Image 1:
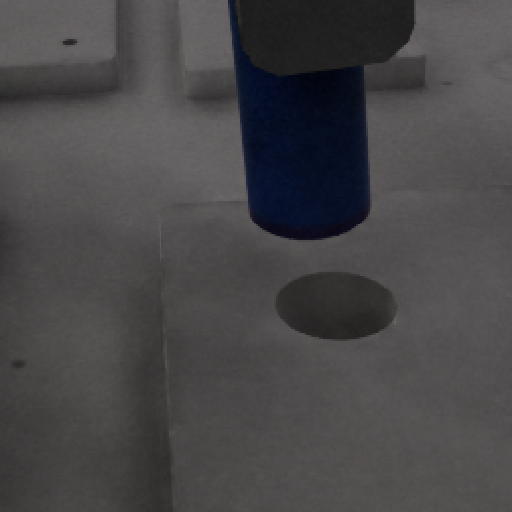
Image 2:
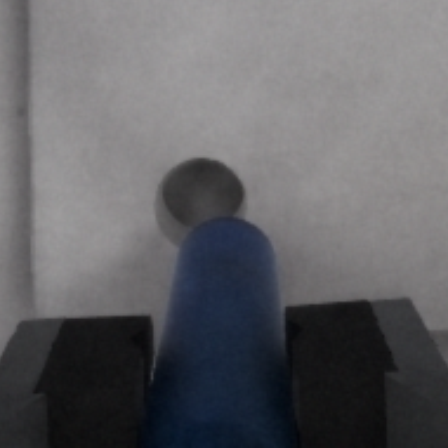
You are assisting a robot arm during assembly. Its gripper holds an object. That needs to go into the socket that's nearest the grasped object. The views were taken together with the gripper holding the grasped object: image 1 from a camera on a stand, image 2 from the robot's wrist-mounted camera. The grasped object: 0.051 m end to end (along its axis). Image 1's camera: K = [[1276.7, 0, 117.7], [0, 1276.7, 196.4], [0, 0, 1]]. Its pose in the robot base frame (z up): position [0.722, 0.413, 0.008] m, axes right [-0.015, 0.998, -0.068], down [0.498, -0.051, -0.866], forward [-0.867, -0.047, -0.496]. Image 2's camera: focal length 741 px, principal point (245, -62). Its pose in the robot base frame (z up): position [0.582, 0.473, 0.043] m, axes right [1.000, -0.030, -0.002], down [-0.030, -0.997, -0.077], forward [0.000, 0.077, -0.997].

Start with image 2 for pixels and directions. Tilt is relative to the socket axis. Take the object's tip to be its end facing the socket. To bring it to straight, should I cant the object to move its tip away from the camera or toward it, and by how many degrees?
Tip away from the camera, 4°
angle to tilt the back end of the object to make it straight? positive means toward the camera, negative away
+4°
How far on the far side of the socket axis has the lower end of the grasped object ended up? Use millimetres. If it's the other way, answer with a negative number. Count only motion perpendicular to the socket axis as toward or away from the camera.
3.4
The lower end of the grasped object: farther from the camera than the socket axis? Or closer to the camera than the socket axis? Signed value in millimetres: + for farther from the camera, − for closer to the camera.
3.4
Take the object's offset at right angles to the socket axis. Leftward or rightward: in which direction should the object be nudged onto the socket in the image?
Leftward
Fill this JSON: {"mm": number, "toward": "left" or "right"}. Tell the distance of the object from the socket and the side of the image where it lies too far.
{"mm": 5.8, "toward": "right"}
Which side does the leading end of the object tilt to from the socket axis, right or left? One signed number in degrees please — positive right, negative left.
-1
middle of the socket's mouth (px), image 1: (335, 303)
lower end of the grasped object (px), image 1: (309, 210)
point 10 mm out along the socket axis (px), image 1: (336, 244)
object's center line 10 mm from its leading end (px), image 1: (305, 143)
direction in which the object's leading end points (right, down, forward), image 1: [0.14, 0.86, 0.50]
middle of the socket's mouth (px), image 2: (200, 205)
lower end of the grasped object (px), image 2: (226, 265)
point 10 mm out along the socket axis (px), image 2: (197, 221)
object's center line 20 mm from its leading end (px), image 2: (223, 331)
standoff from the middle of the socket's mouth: 18.8 mm
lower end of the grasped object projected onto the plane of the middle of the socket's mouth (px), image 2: (229, 228)
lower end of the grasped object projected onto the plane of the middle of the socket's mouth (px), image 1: (309, 326)
